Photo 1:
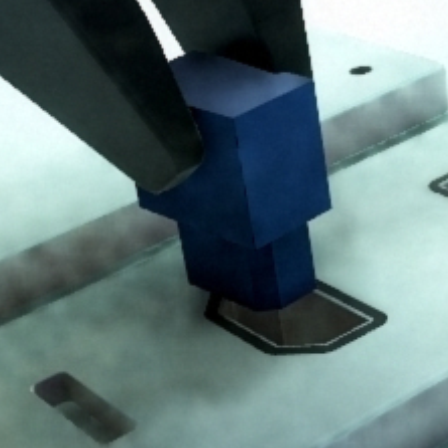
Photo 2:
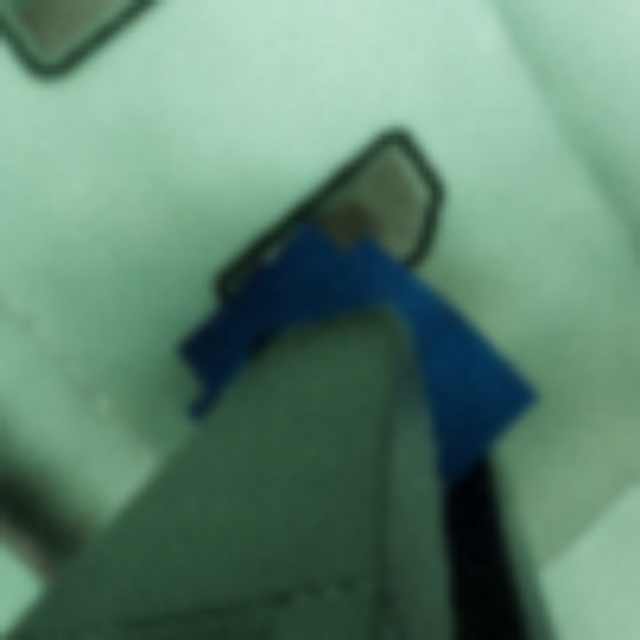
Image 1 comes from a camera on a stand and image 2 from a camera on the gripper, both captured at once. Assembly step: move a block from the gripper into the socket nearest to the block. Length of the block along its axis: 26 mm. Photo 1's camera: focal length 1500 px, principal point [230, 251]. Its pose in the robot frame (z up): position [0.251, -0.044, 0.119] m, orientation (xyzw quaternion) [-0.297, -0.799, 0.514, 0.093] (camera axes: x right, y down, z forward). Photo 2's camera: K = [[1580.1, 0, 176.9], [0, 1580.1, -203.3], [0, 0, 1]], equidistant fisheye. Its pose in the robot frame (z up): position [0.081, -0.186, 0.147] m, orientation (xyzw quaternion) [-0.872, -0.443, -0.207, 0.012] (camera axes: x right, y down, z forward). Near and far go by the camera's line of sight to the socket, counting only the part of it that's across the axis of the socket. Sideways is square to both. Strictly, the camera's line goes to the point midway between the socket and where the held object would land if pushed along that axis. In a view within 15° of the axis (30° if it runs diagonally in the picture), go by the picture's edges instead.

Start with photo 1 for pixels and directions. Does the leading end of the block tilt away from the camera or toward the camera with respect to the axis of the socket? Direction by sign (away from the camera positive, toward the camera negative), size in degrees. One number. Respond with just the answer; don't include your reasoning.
-1
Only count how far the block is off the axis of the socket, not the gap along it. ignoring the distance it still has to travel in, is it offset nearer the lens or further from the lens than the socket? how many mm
further from the lens, 7.6 mm
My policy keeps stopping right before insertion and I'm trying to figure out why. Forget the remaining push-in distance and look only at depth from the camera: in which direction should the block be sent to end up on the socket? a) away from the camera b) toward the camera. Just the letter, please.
b
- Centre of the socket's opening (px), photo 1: [284, 310]
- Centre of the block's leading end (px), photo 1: [246, 283]
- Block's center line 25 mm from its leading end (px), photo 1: [213, 91]
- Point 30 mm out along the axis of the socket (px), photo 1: [245, 70]
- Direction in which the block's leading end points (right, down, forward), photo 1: [0.15, 0.88, 0.45]
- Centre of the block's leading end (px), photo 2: [267, 309]
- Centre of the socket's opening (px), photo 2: [341, 252]
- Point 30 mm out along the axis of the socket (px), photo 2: [522, 408]
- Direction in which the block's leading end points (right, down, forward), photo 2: [-0.36, -0.16, 0.92]
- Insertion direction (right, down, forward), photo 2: [-0.37, -0.16, 0.91]
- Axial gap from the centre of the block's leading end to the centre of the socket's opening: 0.0002 m
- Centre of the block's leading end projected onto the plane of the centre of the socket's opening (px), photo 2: [266, 308]
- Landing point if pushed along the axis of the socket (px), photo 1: [246, 285]
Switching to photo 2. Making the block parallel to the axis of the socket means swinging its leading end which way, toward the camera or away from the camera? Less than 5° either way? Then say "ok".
ok
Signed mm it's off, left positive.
8.4 mm
